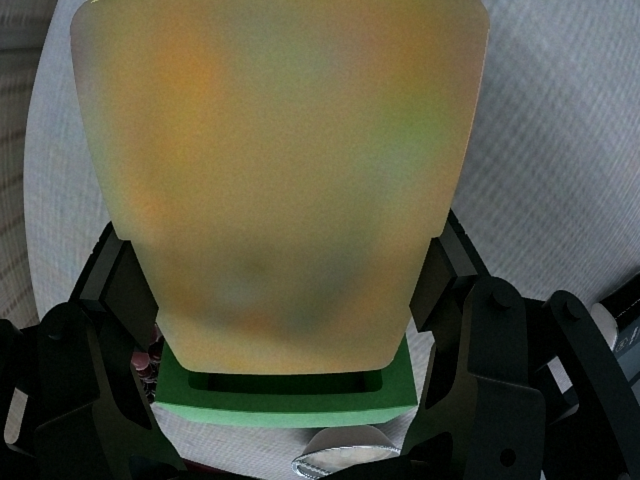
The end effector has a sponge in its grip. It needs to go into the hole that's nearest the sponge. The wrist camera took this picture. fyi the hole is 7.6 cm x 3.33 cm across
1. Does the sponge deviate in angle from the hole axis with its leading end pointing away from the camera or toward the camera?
toward

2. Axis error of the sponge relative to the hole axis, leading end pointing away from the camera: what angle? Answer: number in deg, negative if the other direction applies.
-11

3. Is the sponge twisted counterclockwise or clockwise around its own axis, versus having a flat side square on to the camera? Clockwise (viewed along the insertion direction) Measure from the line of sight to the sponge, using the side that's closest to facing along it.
clockwise

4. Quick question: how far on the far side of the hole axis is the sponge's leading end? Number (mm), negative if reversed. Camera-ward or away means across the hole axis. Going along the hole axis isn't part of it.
2

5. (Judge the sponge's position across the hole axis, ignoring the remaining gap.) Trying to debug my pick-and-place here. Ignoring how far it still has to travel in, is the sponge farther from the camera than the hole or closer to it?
Farther

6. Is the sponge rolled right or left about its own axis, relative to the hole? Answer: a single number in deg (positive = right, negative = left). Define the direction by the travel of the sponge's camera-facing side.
1

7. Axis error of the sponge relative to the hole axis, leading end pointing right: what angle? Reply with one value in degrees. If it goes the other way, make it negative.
1
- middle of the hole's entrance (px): [285, 354]
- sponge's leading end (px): [285, 340]
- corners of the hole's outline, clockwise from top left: [198, 313], [373, 316], [383, 390], [187, 388]
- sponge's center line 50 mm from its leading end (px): [278, 228]
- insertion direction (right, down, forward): [-0.08, 0.66, 0.75]
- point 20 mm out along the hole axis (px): [284, 334]
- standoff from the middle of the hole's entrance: 11 mm
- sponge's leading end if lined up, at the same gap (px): [284, 344]
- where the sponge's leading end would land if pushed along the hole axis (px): [285, 350]
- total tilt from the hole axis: 11 deg
